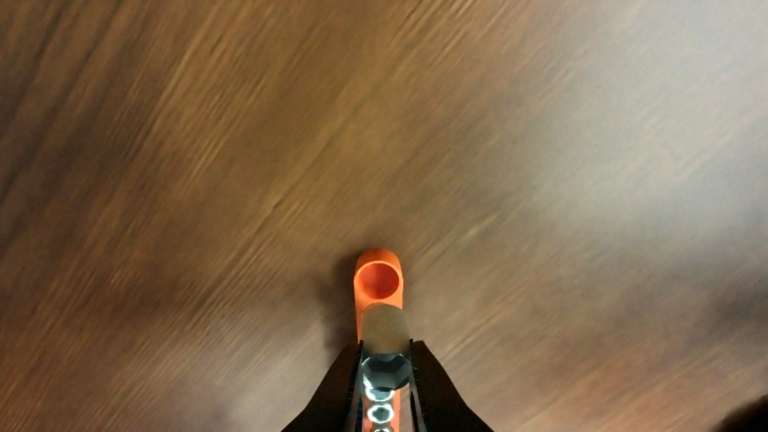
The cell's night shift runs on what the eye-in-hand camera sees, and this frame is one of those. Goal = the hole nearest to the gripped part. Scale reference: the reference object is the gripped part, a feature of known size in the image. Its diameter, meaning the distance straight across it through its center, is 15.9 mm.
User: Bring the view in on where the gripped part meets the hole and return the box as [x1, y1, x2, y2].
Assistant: [280, 240, 440, 400]
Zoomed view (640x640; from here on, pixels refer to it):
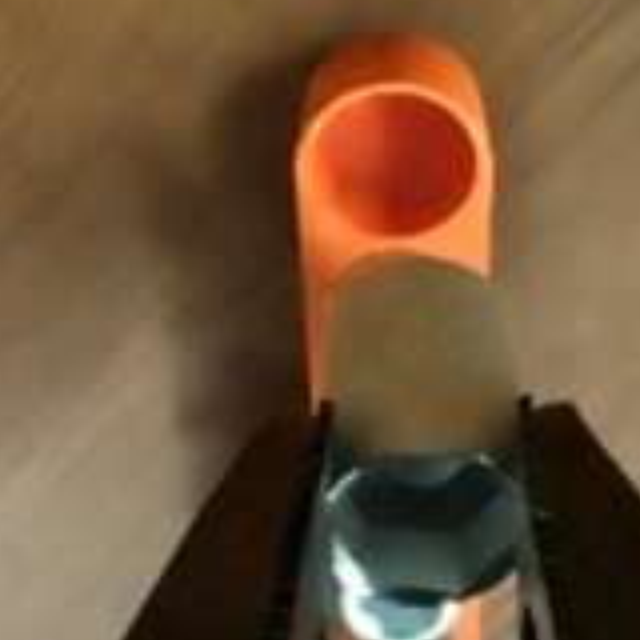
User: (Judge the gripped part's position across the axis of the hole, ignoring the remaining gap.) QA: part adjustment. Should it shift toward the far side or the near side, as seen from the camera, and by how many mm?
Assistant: Near side, 4.8 mm
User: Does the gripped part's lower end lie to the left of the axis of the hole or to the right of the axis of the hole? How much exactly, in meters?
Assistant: Right, 0.0022 m
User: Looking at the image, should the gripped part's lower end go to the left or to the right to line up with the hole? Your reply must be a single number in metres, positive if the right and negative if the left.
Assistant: -0.0022
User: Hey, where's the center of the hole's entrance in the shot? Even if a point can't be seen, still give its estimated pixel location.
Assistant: (392, 165)
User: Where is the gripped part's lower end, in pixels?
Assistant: (419, 329)
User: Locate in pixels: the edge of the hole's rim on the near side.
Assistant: (391, 91)
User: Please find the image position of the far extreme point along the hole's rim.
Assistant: (394, 237)
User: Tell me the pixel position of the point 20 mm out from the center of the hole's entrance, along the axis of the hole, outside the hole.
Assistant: (393, 297)
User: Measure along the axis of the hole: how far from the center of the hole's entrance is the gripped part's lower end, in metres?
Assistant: 0.0180 m
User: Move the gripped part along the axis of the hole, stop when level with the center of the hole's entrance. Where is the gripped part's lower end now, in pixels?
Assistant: (416, 208)
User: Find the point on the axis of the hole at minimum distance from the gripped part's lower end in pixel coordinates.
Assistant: (393, 282)
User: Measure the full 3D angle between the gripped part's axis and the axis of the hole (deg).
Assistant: 2°
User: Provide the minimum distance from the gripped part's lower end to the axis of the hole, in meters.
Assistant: 0.0053 m
